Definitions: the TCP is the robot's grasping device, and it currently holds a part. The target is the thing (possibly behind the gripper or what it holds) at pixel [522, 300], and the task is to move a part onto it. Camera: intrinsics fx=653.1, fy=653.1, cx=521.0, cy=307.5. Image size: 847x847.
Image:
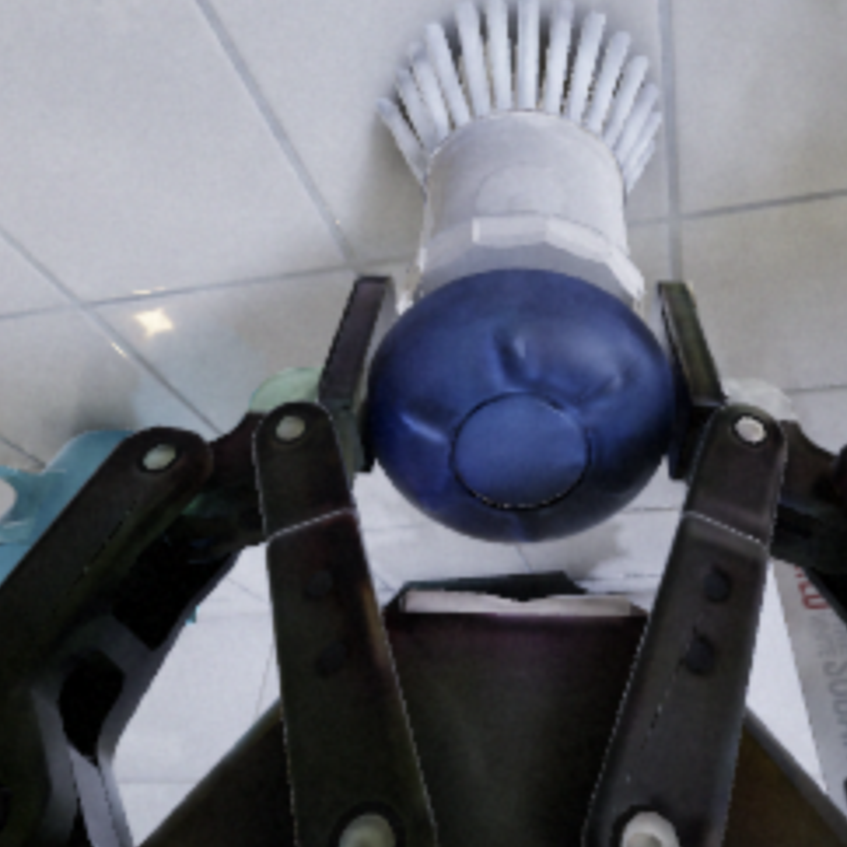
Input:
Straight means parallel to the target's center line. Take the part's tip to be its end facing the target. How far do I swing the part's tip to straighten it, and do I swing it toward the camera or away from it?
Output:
25°, toward the camera
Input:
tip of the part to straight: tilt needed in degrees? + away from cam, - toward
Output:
-25°
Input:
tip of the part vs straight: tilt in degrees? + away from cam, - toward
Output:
+25°
